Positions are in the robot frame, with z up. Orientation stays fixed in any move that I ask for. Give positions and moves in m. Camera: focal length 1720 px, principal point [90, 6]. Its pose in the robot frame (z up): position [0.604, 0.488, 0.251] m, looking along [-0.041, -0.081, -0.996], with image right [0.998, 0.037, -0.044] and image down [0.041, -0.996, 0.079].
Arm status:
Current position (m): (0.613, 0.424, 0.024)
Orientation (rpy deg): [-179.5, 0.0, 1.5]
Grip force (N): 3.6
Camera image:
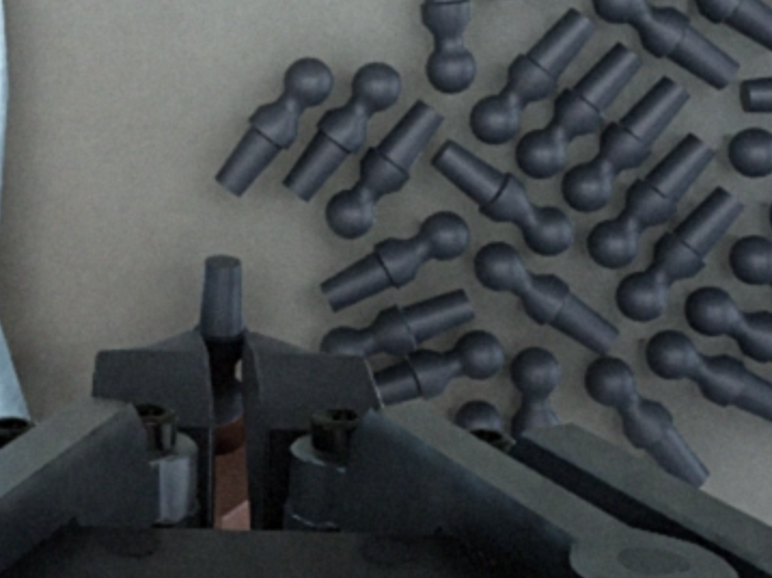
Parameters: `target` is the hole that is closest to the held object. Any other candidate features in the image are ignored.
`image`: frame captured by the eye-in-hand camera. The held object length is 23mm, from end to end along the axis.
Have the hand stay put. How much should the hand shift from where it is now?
(0.000, 0.000, 0.000)
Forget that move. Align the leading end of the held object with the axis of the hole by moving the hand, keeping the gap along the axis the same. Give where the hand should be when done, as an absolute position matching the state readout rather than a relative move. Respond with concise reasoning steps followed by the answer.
Now at (0.613, 0.424, 0.024)
Move by (0.000, -0.001, 0.002)
x: 0.613 + 0.000 = 0.613
y: 0.424 - 0.001 = 0.423
z: 0.024 + 0.002 = 0.026
=> (0.613, 0.423, 0.026)
